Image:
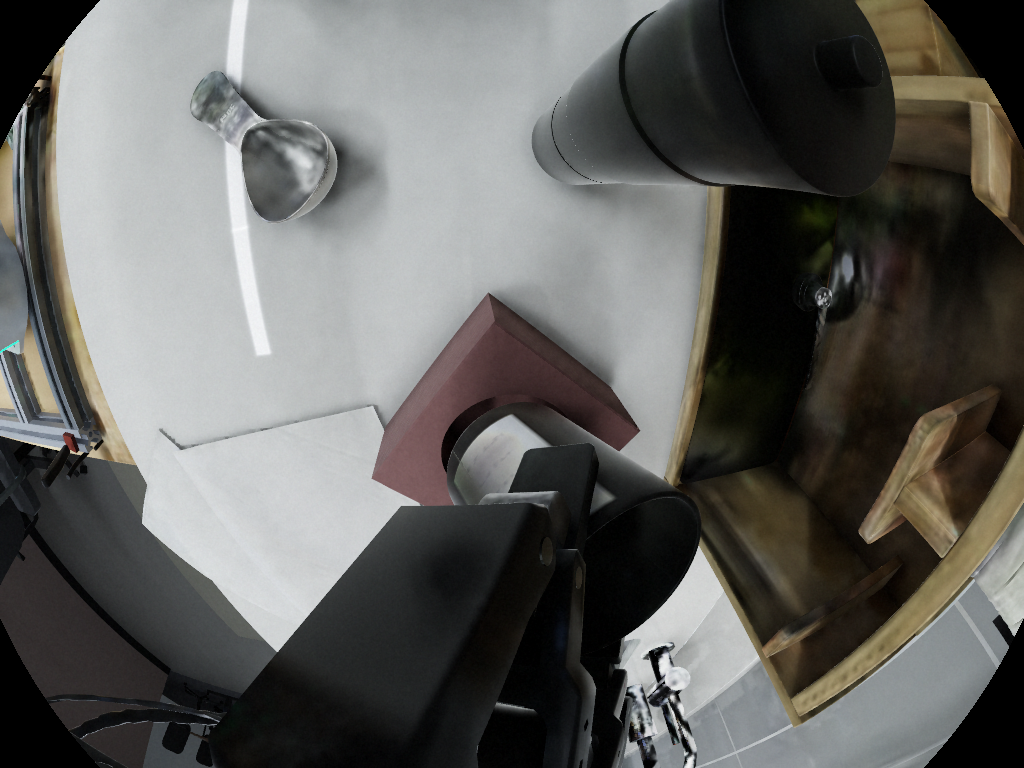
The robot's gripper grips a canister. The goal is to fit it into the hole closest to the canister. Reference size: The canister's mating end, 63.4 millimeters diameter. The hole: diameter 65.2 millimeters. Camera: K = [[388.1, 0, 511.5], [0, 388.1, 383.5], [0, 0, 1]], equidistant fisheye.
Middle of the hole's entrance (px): (509, 454)
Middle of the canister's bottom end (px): (512, 465)
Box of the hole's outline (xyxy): [441, 394, 576, 502]
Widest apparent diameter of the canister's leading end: 135 px
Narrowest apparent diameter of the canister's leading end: 109 px
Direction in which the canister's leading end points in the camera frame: [-0.40, -0.27, 0.88]
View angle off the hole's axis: 39 degrees
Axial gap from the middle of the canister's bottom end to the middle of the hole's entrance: 10.2 mm
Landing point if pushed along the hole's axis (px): (509, 452)
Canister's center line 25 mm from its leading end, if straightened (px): (519, 504)

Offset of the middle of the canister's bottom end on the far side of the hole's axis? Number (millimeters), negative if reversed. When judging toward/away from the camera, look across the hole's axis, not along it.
-1.2

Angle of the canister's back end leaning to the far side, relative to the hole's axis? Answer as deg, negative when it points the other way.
-8

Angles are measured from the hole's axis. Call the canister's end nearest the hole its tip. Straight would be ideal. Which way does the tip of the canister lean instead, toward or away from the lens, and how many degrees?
Away from the lens, 8°

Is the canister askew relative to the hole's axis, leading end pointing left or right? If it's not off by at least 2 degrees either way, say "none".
Left

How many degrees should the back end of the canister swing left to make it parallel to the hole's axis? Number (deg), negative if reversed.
18
